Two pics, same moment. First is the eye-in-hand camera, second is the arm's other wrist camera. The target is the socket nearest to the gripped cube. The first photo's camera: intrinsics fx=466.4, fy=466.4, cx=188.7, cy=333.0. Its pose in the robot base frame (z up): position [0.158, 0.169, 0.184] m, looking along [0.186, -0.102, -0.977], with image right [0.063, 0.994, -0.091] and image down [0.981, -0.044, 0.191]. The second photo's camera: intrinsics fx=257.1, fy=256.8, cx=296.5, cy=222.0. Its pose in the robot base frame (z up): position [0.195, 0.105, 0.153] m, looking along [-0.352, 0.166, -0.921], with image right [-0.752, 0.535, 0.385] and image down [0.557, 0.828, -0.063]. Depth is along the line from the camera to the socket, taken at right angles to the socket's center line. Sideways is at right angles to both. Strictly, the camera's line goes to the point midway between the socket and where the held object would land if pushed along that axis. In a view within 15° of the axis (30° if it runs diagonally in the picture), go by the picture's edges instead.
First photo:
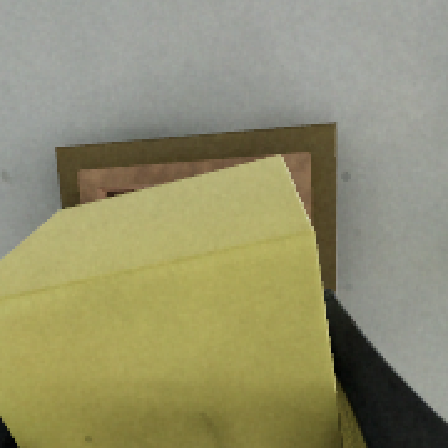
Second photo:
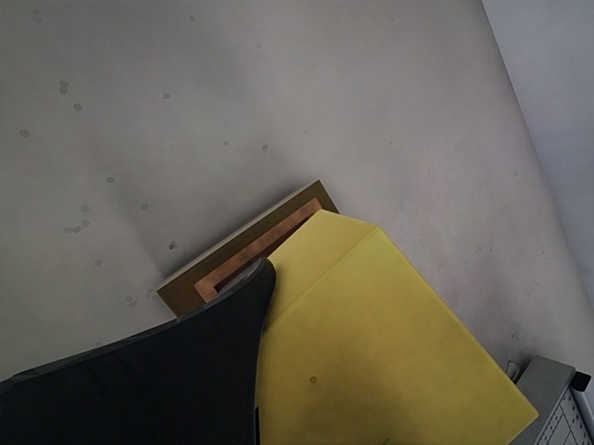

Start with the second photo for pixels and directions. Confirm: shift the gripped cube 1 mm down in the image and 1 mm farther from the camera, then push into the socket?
Not yet. That move goes the wrong way. Tilt the gripped cube's rear end 17 degrees up in the image and 10 degrees farther from the camera, pivoting on its leading end. Turn it 9 degrees clockwise, as seen from its rear end. Shift the gripped cube 1 mm up in the image and 1 mm farther from the camera. Then slide it straight in.
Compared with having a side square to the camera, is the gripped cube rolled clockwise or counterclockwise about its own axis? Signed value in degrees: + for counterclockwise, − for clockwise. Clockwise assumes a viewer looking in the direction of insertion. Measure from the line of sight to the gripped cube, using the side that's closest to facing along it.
+21
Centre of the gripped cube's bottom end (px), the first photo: [193, 287]
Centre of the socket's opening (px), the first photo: [197, 278]
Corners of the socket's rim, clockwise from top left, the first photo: [96, 188], [291, 172], [295, 365], [114, 372]
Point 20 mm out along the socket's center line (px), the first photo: [192, 283]
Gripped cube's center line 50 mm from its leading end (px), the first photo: [172, 396]
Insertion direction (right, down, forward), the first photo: [0.09, -0.19, 0.98]
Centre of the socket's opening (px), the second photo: [301, 295]
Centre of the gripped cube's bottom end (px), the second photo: [315, 305]
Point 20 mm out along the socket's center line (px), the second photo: [319, 305]
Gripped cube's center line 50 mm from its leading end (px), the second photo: [350, 394]
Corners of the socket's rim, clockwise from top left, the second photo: [212, 287], [313, 212], [370, 302], [287, 387]
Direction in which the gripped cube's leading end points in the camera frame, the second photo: [-0.10, -0.11, 0.99]
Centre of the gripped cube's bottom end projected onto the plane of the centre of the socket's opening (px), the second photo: [299, 297]
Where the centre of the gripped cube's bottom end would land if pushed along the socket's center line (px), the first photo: [197, 281]
